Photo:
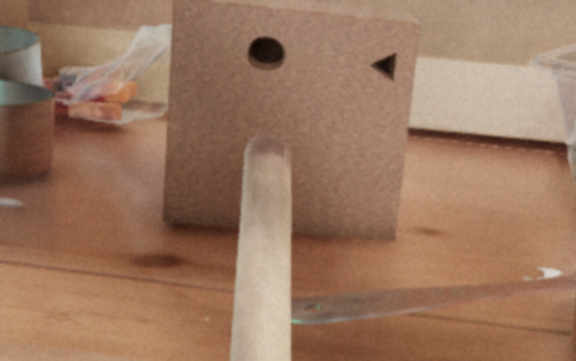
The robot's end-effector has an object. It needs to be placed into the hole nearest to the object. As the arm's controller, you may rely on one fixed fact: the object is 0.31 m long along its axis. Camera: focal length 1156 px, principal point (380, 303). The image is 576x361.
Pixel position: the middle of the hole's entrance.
(266, 54)

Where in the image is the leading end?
(267, 148)

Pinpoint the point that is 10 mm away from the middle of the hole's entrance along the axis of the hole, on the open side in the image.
(265, 58)

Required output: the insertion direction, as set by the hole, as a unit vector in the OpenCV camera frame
[-0.08, -0.33, 0.94]

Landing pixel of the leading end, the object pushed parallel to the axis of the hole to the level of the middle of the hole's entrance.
(273, 67)

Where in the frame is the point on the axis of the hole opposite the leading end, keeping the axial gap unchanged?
(256, 131)

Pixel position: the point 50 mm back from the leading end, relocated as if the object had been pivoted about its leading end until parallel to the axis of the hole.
(263, 197)

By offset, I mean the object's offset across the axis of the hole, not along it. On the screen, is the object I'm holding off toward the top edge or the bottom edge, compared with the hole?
bottom

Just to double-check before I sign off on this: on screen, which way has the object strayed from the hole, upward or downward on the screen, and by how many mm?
Downward, 5 mm

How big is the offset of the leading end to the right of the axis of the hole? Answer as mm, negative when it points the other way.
3

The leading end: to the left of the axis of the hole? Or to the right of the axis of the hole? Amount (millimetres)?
Right, 3 mm

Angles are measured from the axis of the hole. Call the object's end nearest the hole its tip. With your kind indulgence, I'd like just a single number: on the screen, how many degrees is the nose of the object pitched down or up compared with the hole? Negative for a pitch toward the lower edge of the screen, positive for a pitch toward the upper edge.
+17°
